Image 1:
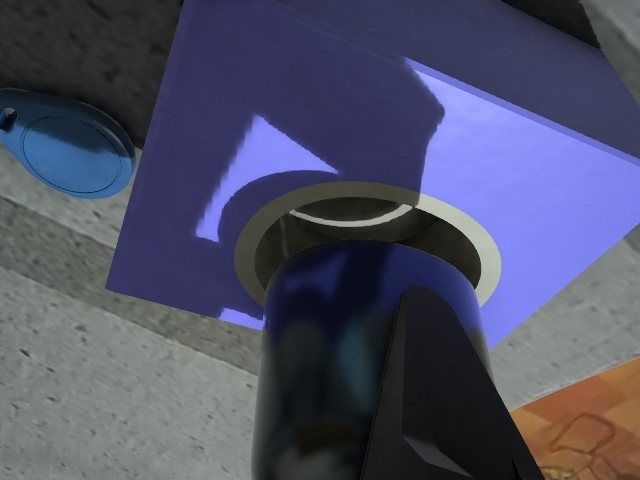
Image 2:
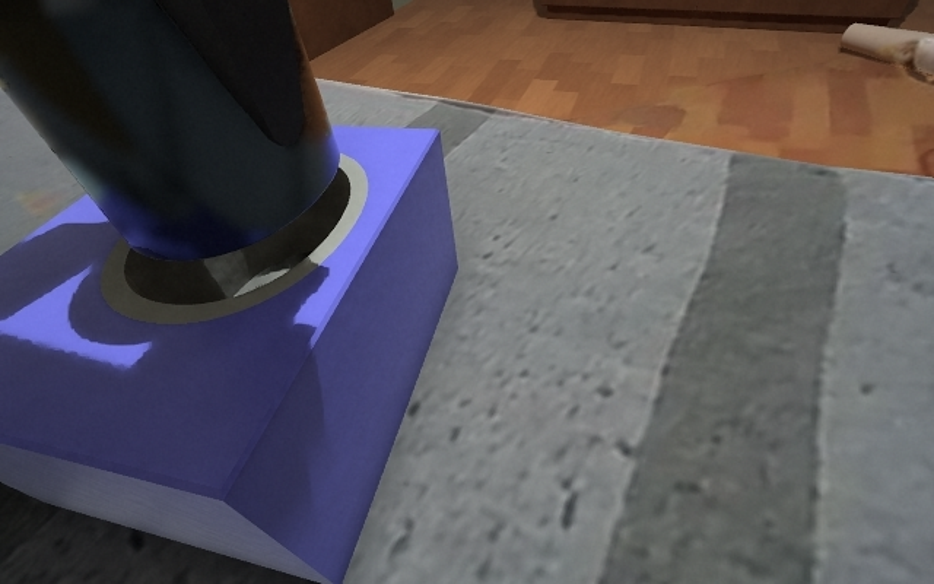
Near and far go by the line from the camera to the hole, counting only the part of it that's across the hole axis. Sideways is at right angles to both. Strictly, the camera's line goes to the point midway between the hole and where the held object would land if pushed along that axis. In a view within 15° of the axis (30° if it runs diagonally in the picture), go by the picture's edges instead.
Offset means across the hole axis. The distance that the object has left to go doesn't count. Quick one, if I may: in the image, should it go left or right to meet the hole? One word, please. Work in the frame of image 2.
left
